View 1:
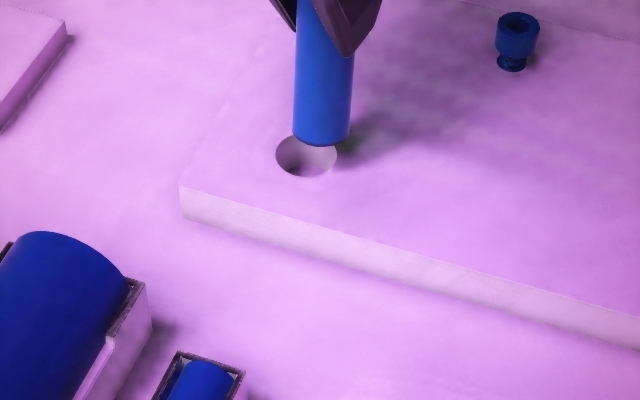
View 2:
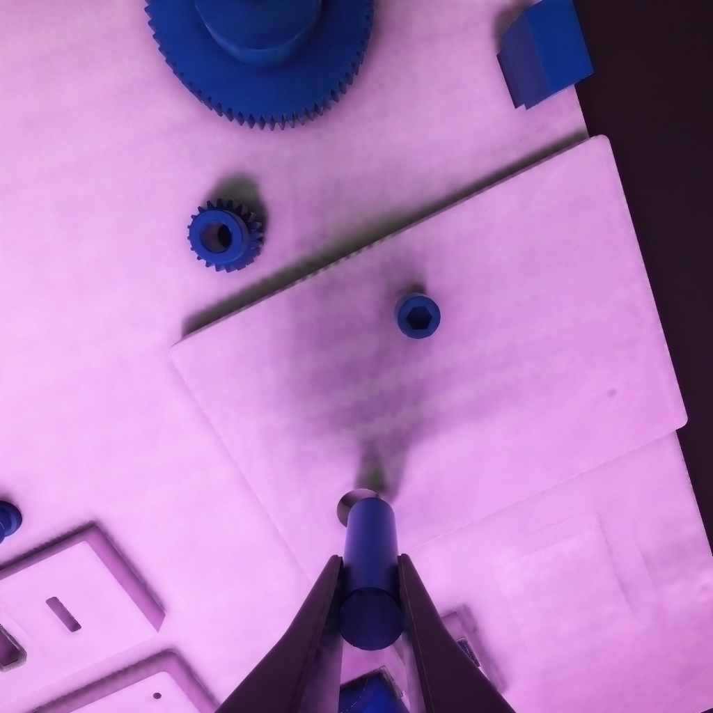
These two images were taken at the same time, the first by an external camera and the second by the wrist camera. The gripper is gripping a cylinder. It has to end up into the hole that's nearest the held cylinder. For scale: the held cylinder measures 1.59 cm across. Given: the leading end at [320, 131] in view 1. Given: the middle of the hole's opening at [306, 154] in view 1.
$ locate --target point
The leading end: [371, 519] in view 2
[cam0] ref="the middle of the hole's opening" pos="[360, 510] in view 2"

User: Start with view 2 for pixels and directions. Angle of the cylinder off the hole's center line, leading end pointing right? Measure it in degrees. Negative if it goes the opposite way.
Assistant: 5
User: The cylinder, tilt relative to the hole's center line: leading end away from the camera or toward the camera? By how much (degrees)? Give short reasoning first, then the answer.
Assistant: Leading end at [371, 519]
30 mm back along its center line: [370, 570]
If it were straight, that would be at [382, 585]
The difference has a component of 15.1 px toward the camera
At about 3.03 px/mm, that's 15.1 / 3.03 = 5.0 mm
Its tail end leans asin(5.0 / 30) = 10° that way, so its leading end points away from the camera
Answer: 10 degrees away
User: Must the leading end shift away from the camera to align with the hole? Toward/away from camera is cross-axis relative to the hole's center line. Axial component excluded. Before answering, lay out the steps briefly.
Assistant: View 2: leading end at [371, 519], hole at [360, 510]
View 1: leading end at [320, 131], hole at [306, 154]
Let g be the gap along the axis, d the offset away from view 2's camera, and s the offset to the right in view 2
s ≈ 3.3 mm
In view 2 it looks 3.3 mm out along the axis: 0.57 g + 0.82 d - 0.01 s = 3.3
In view 1 it looks 6.3 mm out along the axis: 0.69 g - 0.57 d - 0.45 s = 6.3
Solving: g = 9.3 mm, d = -2.4 mm
Answer: yes
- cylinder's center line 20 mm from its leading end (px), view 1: [324, 70]
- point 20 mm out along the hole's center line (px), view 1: [306, 103]
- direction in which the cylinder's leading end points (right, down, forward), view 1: [-0.05, 0.79, 0.61]
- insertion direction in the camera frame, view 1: [-0.01, 0.66, 0.75]
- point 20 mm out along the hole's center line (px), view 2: [365, 547]
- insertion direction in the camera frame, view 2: [-0.07, -0.26, 0.96]
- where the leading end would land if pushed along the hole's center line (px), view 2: [369, 503]
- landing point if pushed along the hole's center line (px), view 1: [320, 154]
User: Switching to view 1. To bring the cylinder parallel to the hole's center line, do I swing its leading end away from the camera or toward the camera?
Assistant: away
